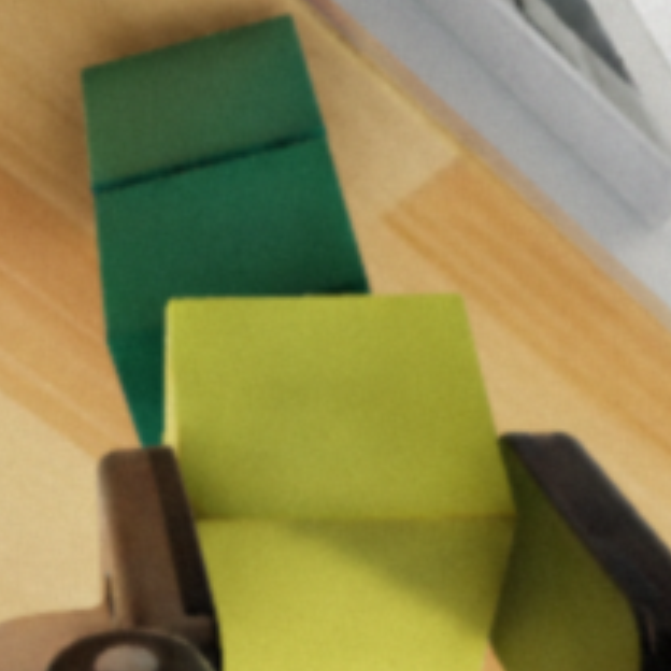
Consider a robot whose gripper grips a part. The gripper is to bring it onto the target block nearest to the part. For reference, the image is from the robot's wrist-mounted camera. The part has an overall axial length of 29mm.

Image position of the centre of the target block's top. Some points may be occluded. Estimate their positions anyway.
(261, 409)
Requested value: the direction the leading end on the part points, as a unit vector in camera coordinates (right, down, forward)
[0.04, -0.69, 0.73]
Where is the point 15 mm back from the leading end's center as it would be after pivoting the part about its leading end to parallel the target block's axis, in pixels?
(326, 493)
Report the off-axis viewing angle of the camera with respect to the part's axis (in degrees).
46.3
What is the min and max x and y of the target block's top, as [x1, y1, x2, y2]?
[103, 279, 411, 524]
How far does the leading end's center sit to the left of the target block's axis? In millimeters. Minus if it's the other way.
-5
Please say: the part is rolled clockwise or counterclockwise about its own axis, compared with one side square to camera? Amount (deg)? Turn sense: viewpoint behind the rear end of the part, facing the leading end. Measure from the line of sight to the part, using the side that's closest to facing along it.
9.6° clockwise
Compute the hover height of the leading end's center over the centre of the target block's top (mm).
9
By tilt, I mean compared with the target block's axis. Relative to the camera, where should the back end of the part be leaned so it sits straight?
Toward the camera
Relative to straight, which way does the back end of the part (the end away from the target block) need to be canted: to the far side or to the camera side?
Camera side
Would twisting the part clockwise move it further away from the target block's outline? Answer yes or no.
Yes
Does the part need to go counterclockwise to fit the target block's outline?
Yes
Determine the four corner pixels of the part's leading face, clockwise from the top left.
(166, 296), (463, 289), (428, 482), (162, 486)
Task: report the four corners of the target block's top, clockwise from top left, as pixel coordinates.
(103, 342), (369, 279), (411, 472), (165, 524)
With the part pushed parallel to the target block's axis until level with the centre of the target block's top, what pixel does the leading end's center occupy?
(291, 338)
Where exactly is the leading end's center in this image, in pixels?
(304, 393)
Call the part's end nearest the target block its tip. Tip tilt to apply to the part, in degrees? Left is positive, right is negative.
+3.1°
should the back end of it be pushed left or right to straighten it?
right
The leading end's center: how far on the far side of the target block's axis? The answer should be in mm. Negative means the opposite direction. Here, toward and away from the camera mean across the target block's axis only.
-9
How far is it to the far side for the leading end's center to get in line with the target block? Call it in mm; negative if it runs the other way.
9
